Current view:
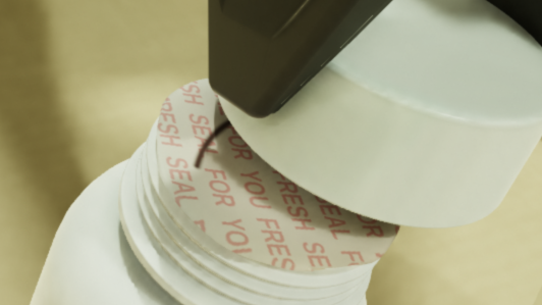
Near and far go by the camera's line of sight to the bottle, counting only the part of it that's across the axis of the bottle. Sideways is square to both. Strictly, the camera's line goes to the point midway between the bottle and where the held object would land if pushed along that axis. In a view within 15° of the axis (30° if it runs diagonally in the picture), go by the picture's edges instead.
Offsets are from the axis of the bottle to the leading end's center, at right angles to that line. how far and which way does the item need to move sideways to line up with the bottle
6 mm left
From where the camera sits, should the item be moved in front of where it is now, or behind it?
in front
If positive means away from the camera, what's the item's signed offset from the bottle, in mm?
+12 mm
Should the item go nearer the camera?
Yes
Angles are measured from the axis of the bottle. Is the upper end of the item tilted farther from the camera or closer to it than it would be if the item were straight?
farther
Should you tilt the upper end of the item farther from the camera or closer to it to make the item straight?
closer
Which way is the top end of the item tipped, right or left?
It's tipped left.
